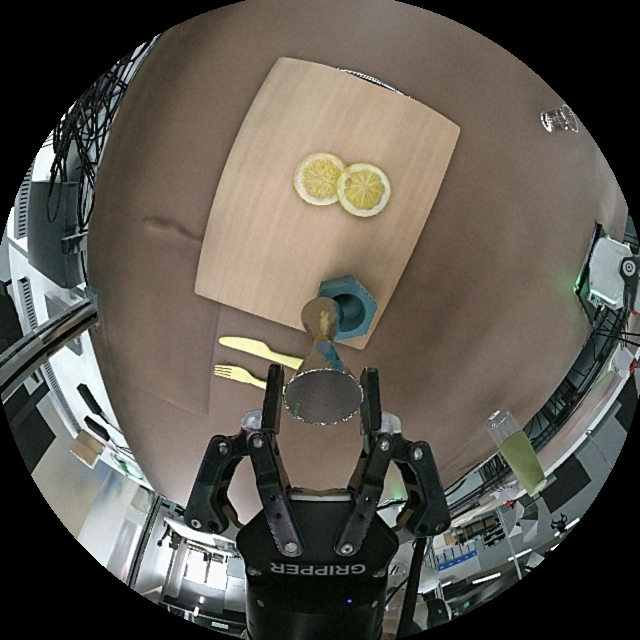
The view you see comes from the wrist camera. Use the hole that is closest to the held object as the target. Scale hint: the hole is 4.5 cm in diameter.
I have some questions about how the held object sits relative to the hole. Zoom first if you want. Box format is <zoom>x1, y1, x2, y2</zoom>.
<zoom>250, 250, 410, 410</zoom>
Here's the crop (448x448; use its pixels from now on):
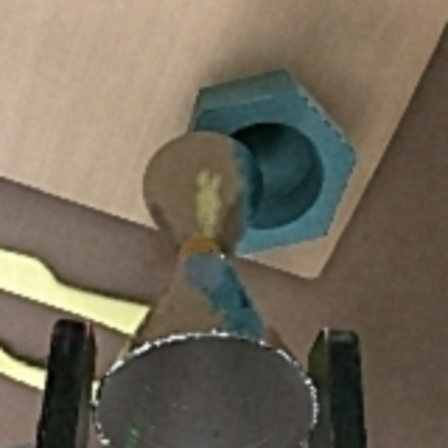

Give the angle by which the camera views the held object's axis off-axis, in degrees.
24.7°

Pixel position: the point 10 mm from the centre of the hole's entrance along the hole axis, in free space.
[269, 188]

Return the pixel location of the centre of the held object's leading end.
[202, 188]

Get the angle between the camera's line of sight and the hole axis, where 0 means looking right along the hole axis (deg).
24.5°

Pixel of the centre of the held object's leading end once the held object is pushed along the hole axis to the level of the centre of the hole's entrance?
[202, 175]

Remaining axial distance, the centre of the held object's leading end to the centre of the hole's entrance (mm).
Hard to tell from this far: roughly 3 to 29 mm. A closer look would help.

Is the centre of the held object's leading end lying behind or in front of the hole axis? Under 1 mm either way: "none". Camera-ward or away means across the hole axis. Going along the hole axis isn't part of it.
In front

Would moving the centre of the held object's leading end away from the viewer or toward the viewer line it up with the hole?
Away

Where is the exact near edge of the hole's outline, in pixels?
[259, 122]

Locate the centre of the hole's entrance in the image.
[266, 177]

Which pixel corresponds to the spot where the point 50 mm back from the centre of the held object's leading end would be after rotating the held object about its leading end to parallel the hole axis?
[204, 259]

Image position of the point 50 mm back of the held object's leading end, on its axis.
[203, 259]

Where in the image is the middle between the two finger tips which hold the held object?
[211, 334]

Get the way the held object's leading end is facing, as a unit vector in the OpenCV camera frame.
[0.00, -0.43, 0.90]

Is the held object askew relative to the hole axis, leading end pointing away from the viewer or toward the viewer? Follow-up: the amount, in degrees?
Away, 0.1°
